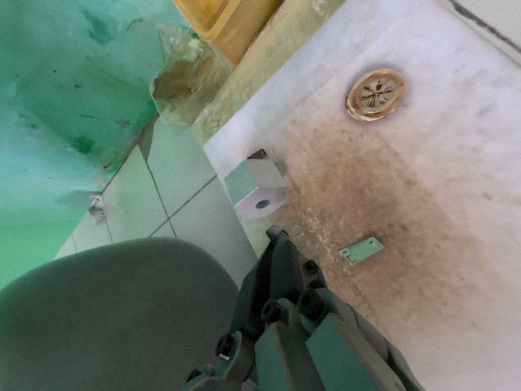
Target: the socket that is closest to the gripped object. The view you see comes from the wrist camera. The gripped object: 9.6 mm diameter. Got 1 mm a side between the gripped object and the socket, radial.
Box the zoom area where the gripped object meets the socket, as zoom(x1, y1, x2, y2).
zoom(220, 160, 320, 260)
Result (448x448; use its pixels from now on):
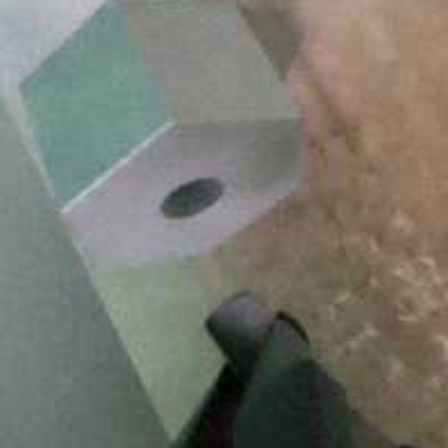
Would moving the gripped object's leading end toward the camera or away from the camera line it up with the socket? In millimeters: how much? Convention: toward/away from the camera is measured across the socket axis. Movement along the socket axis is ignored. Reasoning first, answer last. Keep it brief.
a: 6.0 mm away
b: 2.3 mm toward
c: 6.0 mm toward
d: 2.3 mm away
Leading end at x=229, y=308, socket at x=192, y=198
Gap along the axis ≈ 20.7 mm
Pushed straight in, it lands at x=180, y=197
Its miss has a component of 6.7 px toward the camera
Scale that way ≈ 2.88 px/mm
Offset = 6.7 / 2.88 = 2.3 mm
So: d
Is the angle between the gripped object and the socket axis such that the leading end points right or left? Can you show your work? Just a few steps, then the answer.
Leading end at x=229, y=308
10 mm back along its center line: x=269, y=363
If it were straight, that would be at x=257, y=369
The difference has a component of 13.8 px right
At about 7.0 px/mm, that's 13.8 / 7.0 = 2.0 mm
Its rear end leans asin(2.0 / 10) = 12° that way, so its leading end points left
So: left
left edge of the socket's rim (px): x=161, y=213
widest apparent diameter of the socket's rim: 69 px
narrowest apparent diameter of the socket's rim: 32 px
